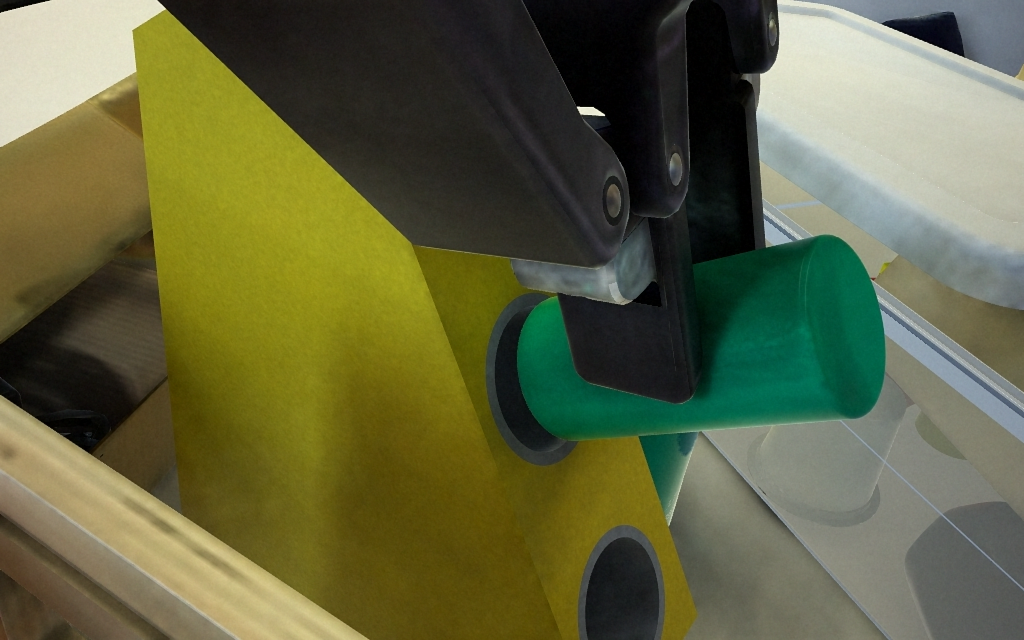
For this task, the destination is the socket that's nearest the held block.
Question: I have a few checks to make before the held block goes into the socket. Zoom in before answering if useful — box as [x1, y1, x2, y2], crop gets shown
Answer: [430, 130, 940, 640]
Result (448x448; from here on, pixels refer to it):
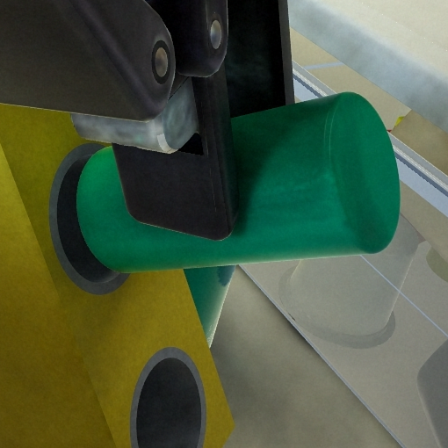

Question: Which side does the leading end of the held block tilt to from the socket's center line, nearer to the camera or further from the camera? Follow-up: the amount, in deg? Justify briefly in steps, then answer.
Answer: If it were straight, the held block would be seen about 54° from end-on
It's seen about 50° from end-on
Its tail end leans 54 - 50 = 4° nearer to the camera, so its leading end points further from the camera
Answer: further, 4 deg

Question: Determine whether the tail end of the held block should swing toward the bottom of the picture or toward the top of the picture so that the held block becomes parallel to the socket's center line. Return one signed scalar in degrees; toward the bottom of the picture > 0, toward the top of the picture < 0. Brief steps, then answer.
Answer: Leading end at (118, 209)
50 mm back along its center line: (318, 178)
If it were straight, that would be at (329, 190)
The difference has a component of 13.4 px toward the top of the picture
At about 5.28 px/mm, that's 13.4 / 5.28 = 2.5 mm
Its tail end leans asin(2.5 / 50) = 3° that way, so its leading end points toward the bottom of the picture
Answer: 3
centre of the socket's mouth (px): (98, 218)
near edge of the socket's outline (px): (57, 221)
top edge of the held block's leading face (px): (110, 146)
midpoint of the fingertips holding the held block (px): (220, 170)
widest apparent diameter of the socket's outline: 129 px
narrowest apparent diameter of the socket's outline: 78 px
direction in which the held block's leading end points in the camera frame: [-0.71, 0.16, 0.69]
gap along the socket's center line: 5.0 mm
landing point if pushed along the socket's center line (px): (101, 211)
